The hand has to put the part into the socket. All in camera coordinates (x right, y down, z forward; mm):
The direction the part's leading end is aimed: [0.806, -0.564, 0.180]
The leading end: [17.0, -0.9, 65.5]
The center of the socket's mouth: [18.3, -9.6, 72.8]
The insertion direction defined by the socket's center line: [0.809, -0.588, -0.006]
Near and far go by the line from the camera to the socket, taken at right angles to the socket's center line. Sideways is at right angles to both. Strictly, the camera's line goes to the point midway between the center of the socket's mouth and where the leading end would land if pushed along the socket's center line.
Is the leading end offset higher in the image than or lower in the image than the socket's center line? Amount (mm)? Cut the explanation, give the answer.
Lower, 7 mm

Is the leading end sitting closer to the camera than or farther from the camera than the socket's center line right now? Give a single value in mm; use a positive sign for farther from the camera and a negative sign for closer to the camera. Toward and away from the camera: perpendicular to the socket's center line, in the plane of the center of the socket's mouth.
-7

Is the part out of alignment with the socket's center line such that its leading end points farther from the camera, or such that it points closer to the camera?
Farther
